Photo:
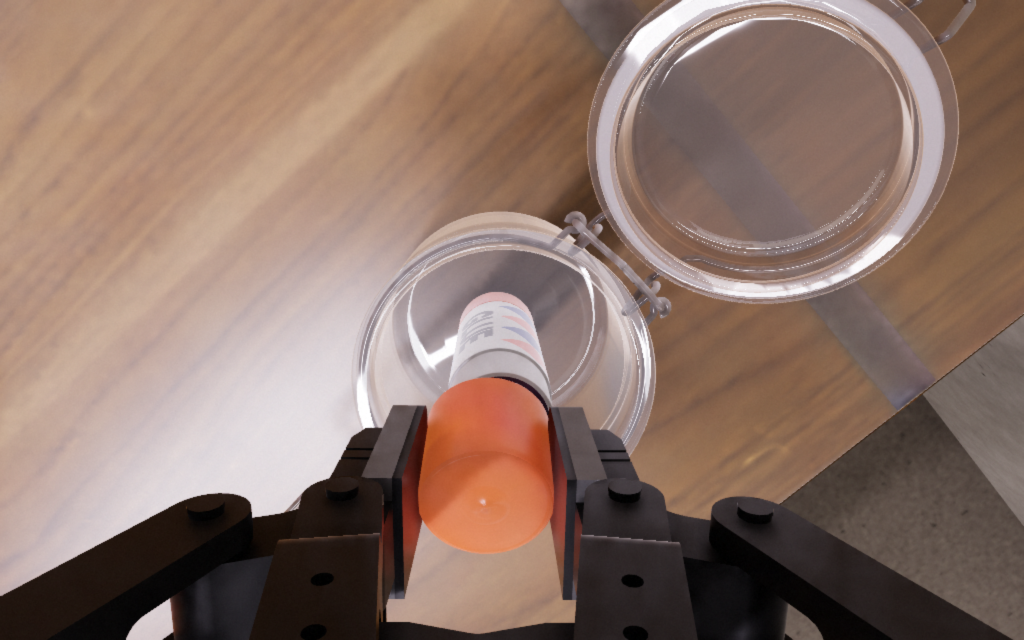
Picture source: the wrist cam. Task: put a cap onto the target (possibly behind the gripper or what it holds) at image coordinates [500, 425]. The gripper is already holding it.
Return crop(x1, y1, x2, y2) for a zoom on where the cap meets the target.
crop(400, 350, 610, 560)
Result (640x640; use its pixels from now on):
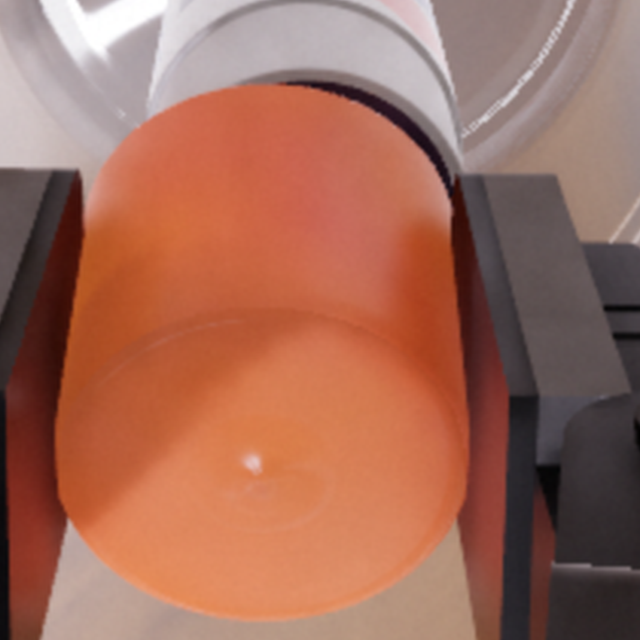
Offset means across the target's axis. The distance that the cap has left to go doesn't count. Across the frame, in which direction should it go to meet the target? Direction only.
right
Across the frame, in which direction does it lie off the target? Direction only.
left
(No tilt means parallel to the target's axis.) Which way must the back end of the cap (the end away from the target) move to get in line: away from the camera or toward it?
Toward it
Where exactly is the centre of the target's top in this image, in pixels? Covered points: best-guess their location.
(305, 229)
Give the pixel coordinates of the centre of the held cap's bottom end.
(269, 240)
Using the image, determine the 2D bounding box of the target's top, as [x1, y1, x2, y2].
[138, 68, 473, 383]
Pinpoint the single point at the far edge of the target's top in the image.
(308, 386)
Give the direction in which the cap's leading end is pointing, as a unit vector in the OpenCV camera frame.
[-0.01, -0.46, 0.89]
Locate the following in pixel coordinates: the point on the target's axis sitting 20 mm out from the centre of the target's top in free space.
(309, 337)
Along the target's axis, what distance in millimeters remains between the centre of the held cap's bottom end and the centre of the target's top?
4 mm
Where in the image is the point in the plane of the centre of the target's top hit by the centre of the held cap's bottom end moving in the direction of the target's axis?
(269, 223)
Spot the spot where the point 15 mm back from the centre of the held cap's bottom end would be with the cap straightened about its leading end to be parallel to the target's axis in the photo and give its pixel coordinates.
(268, 322)
